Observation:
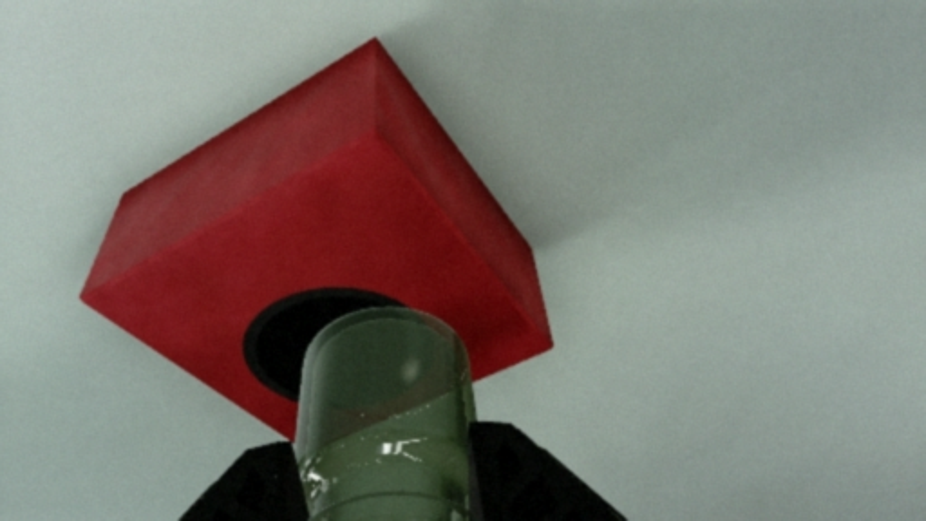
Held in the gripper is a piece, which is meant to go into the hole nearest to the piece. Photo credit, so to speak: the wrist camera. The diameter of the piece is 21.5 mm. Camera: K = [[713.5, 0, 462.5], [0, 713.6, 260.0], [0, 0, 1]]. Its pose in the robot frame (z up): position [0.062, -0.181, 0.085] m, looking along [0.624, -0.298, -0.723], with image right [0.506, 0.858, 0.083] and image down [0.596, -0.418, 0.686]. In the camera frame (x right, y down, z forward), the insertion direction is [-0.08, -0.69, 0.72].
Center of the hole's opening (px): (340, 353)
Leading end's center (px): (387, 364)
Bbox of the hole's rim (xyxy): [255, 297, 422, 401]
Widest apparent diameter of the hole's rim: 166 px
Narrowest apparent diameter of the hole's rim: 105 px
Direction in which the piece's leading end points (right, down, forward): [-0.10, -0.62, 0.78]
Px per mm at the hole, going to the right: 7.4
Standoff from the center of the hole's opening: 4.0 mm
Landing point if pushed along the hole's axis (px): (386, 341)

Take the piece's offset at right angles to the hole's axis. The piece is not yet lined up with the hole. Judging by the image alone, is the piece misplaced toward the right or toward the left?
Toward the right

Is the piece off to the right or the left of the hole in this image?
The right

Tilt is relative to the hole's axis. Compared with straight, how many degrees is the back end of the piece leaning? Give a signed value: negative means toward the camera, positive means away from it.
-5.0°

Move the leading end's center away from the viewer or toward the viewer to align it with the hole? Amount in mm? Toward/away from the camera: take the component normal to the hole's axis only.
2.5 mm away

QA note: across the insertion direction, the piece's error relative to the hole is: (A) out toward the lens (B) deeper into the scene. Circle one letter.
A

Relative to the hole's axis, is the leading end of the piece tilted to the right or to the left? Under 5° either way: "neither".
neither

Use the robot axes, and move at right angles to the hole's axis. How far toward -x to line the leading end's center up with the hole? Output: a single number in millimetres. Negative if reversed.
1.7

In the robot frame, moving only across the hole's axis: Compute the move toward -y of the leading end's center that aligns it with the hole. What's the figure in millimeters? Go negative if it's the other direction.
6.5

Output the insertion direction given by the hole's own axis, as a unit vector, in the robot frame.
[0.00, 0.00, -1.00]

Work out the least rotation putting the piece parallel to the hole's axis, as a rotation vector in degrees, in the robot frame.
[3, 4, 0]

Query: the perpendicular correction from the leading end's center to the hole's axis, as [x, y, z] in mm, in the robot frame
[-1.7, -6.5, 0.0]
